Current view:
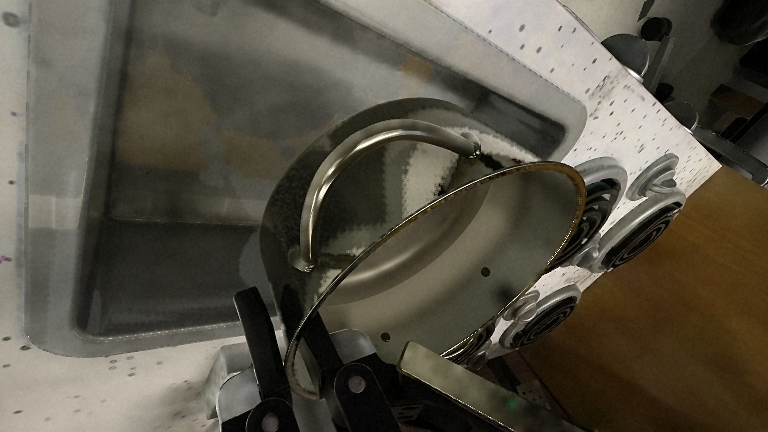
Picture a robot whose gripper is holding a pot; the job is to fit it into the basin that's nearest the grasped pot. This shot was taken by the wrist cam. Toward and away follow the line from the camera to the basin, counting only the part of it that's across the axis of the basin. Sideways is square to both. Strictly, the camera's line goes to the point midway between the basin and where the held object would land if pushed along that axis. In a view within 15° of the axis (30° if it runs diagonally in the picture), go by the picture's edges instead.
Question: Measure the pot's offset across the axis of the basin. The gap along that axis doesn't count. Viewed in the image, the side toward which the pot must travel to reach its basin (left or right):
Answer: Left
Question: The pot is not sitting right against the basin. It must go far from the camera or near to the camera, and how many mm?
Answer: Far from the camera, by 9.5 mm.
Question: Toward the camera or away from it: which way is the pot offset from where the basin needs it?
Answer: Toward
